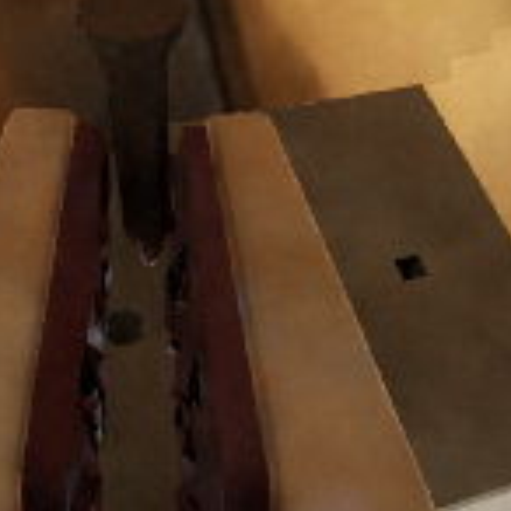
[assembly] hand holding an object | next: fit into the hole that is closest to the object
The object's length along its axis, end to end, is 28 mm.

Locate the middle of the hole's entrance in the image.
[123, 327]
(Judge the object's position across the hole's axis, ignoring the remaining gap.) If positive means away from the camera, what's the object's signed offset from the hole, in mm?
-7.7 mm
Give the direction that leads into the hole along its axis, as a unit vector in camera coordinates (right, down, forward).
[-0.01, 0.74, 0.67]
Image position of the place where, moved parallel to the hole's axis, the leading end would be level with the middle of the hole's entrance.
[153, 382]
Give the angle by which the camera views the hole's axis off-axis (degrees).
30.8 deg
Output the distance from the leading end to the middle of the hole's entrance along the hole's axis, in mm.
24.4 mm
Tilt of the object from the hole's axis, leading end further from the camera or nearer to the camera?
Nearer
